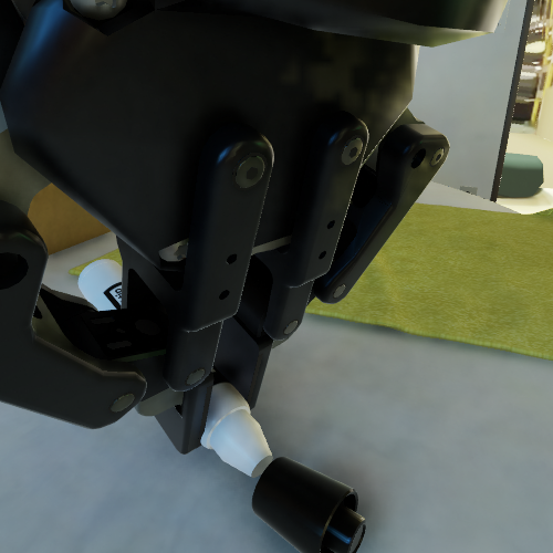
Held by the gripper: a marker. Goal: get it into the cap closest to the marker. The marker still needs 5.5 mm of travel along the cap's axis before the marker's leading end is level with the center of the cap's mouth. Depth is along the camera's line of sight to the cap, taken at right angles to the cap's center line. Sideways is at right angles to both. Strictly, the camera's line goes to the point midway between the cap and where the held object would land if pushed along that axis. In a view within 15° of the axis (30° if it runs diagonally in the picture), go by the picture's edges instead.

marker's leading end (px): (262, 466)
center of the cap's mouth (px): (271, 484)
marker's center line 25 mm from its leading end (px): (213, 409)
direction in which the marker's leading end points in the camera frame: [0.69, 0.49, -0.54]
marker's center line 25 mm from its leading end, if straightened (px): (202, 429)
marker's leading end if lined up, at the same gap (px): (256, 475)
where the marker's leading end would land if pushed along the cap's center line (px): (276, 475)
